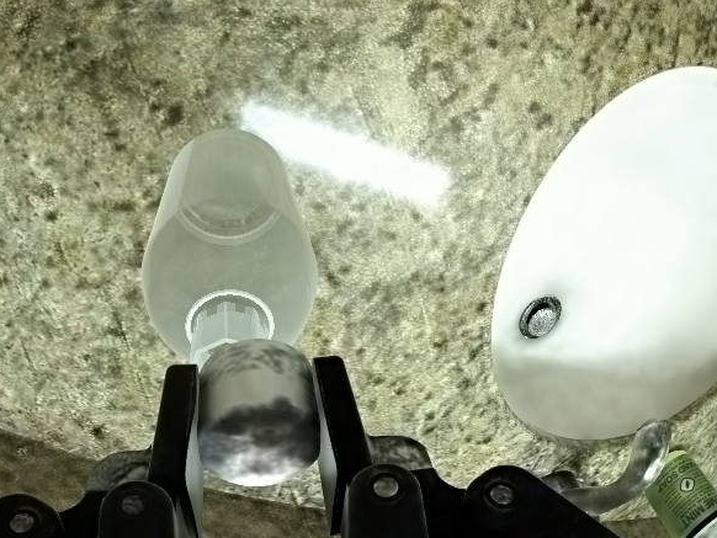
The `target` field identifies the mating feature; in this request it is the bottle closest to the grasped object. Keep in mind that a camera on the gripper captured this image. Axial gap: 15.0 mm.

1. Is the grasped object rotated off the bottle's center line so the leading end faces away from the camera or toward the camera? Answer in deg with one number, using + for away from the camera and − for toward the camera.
-1
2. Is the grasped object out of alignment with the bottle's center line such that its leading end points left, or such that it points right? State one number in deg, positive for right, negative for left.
0
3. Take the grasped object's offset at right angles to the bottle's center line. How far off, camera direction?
7.6 mm too close to the camera.
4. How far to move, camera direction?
7.6 mm away from the camera.
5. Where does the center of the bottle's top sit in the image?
(229, 371)
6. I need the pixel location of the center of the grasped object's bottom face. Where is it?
(256, 384)
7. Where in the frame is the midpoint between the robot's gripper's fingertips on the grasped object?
(256, 389)
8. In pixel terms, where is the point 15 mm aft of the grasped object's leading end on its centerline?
(258, 428)
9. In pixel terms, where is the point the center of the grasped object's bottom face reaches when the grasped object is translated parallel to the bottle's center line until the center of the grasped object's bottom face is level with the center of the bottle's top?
(254, 349)
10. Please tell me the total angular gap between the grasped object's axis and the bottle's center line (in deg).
1
